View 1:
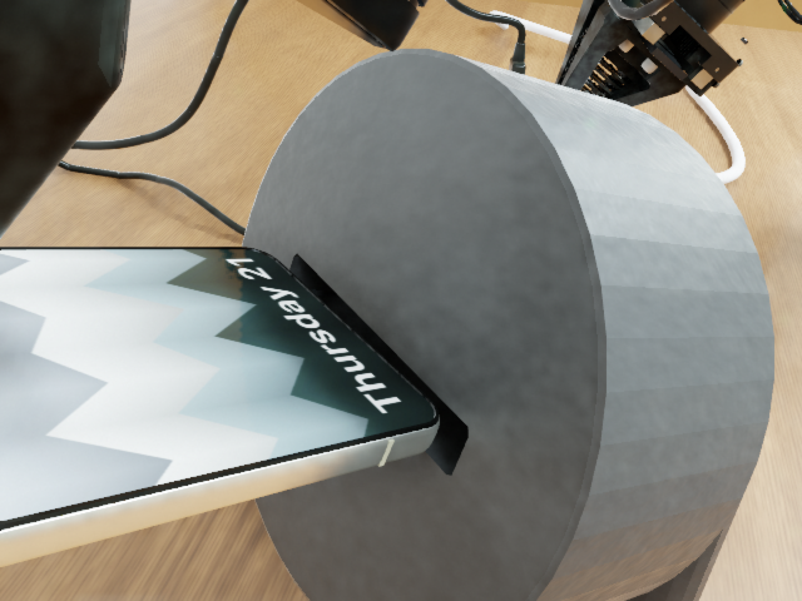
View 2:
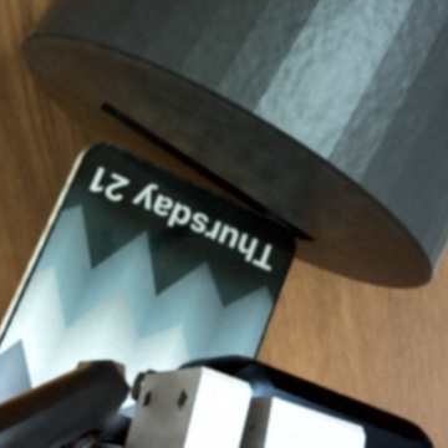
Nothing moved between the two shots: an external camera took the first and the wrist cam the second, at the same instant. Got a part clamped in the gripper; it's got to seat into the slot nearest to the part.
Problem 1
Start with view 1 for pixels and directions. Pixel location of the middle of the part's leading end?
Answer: (345, 336)
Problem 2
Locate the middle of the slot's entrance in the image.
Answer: (362, 350)
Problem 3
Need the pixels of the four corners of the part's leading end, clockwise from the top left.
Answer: (272, 251), (447, 411), (434, 440), (264, 277)
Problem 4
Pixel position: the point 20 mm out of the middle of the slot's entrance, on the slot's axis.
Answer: (285, 351)
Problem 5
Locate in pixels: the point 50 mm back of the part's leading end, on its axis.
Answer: (136, 358)
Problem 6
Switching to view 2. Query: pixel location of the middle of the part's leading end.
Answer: (199, 184)
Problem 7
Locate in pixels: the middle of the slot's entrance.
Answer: (207, 174)
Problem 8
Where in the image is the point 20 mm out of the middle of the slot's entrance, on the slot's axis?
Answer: (174, 230)
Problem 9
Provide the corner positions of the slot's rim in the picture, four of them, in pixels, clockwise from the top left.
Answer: (104, 101), (317, 241), (300, 239), (99, 108)
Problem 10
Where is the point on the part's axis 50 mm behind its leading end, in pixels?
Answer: (132, 345)
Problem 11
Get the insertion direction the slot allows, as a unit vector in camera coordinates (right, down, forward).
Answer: [0.52, -0.83, 0.20]
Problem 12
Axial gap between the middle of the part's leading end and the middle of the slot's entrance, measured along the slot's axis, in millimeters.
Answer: 5 mm
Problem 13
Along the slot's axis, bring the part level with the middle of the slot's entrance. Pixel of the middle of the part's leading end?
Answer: (206, 171)
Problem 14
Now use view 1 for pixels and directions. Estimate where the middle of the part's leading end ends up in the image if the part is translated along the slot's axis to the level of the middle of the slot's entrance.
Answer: (362, 336)
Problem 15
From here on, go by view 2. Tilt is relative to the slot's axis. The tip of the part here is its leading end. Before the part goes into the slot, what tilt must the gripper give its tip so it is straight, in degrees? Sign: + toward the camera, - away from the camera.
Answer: -2°
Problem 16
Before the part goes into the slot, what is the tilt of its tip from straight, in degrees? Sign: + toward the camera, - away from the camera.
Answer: +2°
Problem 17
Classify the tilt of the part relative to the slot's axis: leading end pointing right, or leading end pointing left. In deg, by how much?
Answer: Left, 8 degrees
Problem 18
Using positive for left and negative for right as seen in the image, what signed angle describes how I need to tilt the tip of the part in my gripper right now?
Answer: -8°
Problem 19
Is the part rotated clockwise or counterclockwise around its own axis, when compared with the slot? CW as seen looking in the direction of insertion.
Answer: Clockwise
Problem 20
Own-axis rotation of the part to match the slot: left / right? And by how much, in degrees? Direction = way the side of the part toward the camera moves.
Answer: Left, 2 degrees
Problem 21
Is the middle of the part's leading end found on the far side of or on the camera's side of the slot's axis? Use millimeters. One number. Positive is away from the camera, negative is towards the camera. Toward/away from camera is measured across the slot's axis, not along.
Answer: -3
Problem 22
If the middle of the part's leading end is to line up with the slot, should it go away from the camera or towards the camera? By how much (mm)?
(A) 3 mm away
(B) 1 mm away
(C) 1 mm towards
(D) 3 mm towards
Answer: A
